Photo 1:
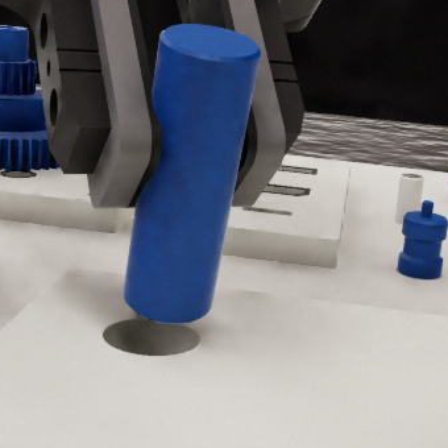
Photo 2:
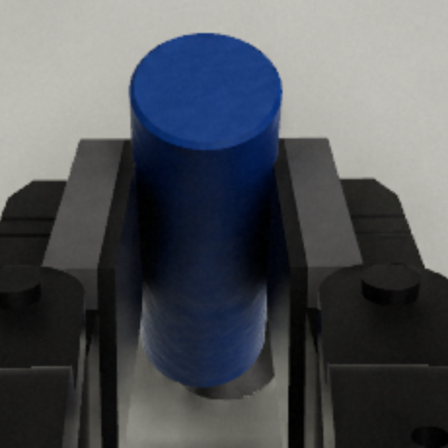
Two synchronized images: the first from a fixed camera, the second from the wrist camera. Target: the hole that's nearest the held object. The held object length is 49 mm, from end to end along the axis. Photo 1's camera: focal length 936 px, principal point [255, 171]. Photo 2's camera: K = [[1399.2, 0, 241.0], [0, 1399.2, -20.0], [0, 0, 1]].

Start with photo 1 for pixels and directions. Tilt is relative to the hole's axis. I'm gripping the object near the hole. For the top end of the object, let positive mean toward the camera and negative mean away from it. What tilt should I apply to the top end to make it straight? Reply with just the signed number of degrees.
-14
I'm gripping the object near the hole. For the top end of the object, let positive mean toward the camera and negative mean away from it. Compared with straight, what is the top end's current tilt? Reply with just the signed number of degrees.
14
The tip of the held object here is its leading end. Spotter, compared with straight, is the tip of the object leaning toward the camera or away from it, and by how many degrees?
Away from the camera, 14°
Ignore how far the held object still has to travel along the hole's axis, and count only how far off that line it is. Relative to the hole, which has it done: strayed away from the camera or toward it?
away
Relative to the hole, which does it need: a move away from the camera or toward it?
toward
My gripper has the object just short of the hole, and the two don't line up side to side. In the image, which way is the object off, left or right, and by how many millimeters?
Right, 2.3 mm
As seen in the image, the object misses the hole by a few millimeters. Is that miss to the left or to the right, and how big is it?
To the right, 2.3 mm
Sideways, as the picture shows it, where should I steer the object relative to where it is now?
Further left
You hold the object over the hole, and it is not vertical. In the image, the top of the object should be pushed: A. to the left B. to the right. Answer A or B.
A
